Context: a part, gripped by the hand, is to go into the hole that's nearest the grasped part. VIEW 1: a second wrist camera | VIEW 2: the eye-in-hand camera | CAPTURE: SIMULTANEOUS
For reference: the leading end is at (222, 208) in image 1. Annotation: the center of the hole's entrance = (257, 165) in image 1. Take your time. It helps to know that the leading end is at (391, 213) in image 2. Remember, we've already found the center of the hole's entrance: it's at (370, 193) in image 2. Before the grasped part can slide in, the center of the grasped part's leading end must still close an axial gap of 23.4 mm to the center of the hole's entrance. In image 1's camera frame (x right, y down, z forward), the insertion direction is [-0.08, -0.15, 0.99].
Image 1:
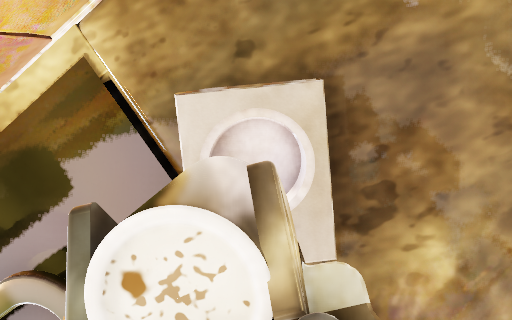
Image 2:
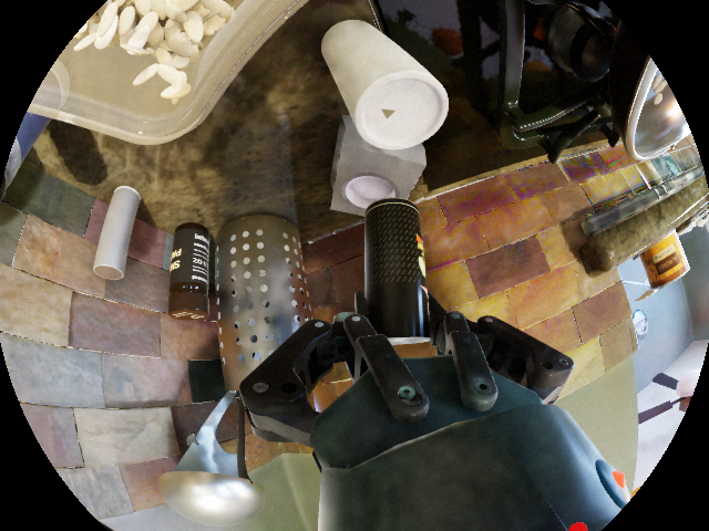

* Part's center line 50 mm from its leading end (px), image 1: (202, 245)
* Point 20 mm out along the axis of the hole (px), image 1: (262, 174)
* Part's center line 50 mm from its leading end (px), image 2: (396, 277)
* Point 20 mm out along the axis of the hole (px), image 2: (367, 212)
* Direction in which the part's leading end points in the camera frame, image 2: [0.00, -0.93, 0.37]
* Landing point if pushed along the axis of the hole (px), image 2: (392, 190)
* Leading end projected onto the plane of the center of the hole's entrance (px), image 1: (221, 195)
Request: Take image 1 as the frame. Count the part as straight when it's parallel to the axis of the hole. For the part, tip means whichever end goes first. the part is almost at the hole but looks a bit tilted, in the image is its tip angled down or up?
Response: its tip is angled down.
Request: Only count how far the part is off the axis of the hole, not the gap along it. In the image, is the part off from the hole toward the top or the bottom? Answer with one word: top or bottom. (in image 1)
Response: bottom
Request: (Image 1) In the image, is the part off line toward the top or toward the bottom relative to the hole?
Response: Toward the bottom
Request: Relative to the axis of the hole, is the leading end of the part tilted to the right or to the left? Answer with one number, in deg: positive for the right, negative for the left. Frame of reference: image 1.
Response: +7.8
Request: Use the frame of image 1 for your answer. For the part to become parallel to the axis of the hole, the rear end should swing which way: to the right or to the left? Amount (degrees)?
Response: Right, 7.8°
